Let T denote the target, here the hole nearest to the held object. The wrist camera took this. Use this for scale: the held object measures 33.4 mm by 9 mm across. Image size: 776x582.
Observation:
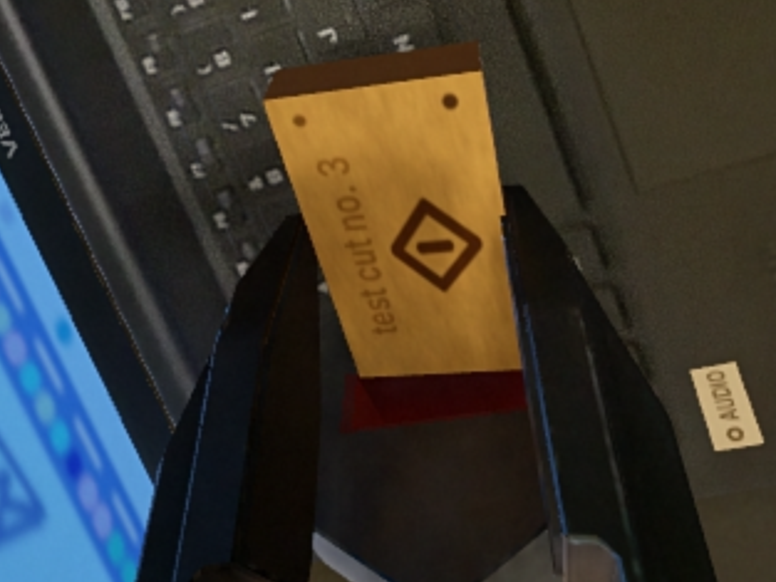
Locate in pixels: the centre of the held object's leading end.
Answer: (443, 353)
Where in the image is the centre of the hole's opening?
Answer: (435, 390)
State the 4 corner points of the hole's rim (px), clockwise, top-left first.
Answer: (356, 376), (518, 352), (525, 405), (351, 428)
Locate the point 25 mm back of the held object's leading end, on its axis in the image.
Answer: (421, 267)
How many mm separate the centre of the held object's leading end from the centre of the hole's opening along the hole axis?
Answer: 7.5 mm
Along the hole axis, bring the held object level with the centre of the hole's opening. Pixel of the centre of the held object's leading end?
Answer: (453, 374)
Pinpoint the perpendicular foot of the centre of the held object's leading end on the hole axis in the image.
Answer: (425, 369)
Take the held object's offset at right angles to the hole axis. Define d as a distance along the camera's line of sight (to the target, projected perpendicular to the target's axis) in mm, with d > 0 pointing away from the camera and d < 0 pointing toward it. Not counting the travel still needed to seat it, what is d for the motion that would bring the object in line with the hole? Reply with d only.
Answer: -1.0
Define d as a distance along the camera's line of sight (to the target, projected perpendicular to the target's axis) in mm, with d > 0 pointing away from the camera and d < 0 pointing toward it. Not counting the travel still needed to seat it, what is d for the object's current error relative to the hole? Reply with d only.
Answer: 1.0
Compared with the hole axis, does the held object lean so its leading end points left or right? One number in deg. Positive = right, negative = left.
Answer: -7
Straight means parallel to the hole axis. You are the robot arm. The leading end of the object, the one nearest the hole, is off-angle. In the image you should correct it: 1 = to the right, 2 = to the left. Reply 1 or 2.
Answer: 1
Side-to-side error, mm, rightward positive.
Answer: 4.7 mm
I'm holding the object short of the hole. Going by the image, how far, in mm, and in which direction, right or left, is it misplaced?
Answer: 4.7 mm, right
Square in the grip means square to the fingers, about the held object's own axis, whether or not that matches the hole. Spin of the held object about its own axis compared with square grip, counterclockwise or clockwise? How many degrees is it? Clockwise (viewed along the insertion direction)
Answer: 1 deg clockwise
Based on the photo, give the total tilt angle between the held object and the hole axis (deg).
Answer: 8
